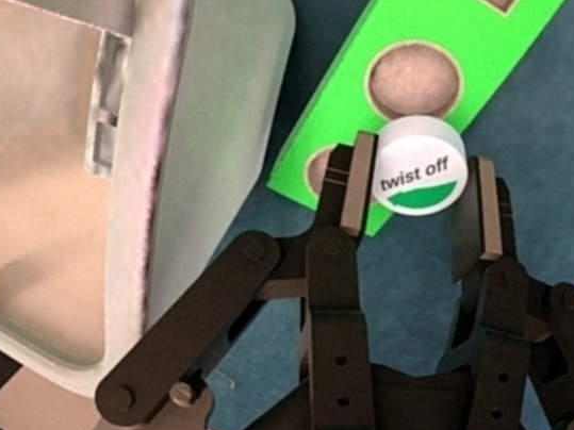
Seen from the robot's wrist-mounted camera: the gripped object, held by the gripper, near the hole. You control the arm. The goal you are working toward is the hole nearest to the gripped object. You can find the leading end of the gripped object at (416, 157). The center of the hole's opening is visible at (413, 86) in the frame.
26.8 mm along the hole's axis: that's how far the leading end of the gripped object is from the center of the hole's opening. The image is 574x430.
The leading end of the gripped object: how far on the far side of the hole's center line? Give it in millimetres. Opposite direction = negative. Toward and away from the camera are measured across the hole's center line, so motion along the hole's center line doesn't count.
13.1
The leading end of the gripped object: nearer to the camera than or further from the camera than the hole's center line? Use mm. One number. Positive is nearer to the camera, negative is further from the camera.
-13.1
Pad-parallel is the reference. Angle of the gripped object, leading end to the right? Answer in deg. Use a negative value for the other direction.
0
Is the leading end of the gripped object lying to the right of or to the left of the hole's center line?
Right
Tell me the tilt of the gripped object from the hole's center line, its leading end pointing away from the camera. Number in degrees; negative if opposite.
2
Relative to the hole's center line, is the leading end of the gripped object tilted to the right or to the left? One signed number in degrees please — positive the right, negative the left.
-3
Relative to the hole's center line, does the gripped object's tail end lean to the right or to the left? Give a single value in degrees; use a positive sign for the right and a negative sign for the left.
3
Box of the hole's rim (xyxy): [368, 43, 459, 124]
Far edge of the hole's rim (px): (414, 124)
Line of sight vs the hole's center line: 28°
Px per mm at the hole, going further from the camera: 2.3
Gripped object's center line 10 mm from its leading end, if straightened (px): (416, 175)
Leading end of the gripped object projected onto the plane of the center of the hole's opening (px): (416, 115)
